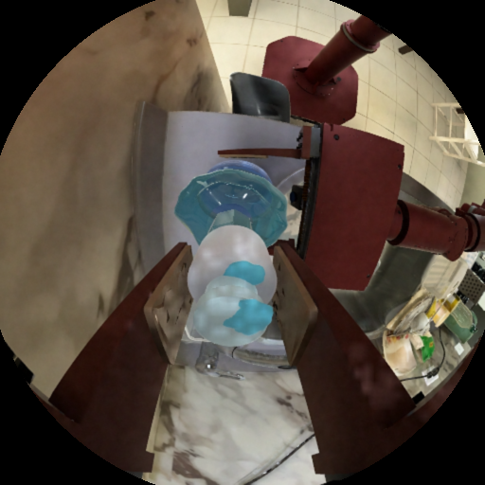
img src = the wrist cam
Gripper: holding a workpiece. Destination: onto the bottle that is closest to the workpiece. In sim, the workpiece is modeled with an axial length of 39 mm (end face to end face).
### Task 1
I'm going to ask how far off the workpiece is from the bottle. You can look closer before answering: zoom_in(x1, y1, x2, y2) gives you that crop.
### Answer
zoom_in(110, 210, 310, 410)
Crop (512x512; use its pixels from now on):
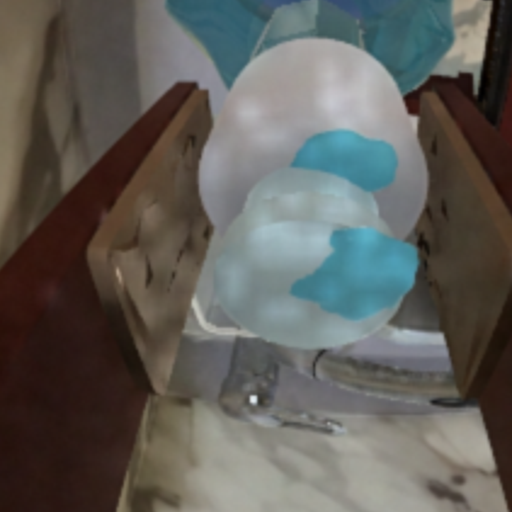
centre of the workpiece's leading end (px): (314, 126)
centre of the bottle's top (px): (305, 91)
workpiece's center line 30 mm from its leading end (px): (311, 243)
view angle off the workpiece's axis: 26°
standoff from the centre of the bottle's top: 11.9 mm
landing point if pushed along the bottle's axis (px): (318, 92)
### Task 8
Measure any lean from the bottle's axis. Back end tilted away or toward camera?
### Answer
toward
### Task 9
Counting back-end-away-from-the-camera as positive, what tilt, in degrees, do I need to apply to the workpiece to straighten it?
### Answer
7 degrees
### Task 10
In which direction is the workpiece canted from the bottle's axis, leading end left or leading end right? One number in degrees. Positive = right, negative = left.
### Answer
-1
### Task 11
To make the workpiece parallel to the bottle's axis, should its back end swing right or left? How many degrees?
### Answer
left, 1°
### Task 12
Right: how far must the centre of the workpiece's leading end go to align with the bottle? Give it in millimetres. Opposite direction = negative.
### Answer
-2.4
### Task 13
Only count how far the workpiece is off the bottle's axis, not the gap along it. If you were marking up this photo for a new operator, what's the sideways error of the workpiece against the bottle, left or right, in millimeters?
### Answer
Right, 2.4 mm
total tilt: 7°
